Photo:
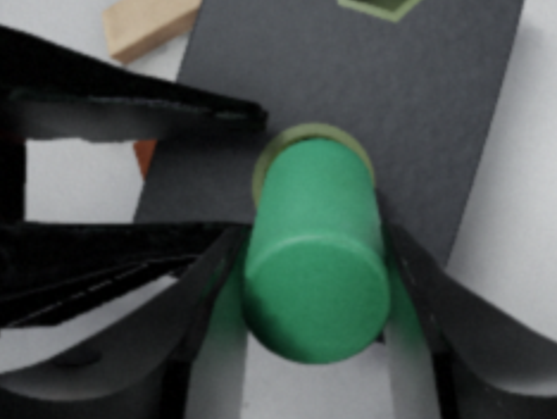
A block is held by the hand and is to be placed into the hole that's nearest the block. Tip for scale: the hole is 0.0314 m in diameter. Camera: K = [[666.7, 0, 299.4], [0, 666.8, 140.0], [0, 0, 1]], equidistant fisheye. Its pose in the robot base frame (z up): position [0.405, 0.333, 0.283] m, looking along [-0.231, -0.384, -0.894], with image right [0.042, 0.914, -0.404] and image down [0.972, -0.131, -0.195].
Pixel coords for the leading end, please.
(318, 190)
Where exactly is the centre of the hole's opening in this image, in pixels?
(313, 185)
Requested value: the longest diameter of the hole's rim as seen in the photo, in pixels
103
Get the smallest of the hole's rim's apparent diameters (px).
100
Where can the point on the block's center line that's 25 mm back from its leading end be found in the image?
(317, 226)
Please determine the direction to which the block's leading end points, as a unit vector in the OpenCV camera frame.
[0.03, -0.29, 0.96]
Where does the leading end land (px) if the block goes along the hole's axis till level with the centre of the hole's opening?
(318, 186)
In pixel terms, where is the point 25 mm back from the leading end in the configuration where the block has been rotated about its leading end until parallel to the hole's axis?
(317, 195)
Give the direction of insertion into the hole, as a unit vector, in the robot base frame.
[-0.21, -0.36, -0.91]
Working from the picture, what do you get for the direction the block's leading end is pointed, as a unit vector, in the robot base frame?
[-0.50, -0.30, -0.81]
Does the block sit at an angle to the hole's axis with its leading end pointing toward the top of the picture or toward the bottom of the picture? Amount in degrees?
18° up
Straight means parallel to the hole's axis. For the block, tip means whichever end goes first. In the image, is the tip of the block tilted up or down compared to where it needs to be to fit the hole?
up
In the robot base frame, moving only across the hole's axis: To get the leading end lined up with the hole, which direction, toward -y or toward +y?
-y
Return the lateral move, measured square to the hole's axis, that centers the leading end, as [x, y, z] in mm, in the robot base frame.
[-0.4, -1.4, 0.6]
